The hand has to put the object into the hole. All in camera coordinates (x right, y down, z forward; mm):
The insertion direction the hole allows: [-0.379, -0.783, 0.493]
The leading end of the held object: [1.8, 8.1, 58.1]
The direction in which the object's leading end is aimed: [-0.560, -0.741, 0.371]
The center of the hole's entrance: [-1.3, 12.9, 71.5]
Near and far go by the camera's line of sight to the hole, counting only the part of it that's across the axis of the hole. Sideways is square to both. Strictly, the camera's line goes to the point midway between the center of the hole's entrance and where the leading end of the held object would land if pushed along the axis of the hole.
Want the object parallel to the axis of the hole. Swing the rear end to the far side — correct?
no
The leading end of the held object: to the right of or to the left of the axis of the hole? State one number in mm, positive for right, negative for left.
3.9
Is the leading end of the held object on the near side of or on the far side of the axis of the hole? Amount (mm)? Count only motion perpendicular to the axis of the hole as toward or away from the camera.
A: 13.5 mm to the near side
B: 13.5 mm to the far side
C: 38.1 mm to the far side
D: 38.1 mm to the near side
A
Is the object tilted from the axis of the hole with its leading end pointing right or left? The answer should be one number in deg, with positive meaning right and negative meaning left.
-10.9
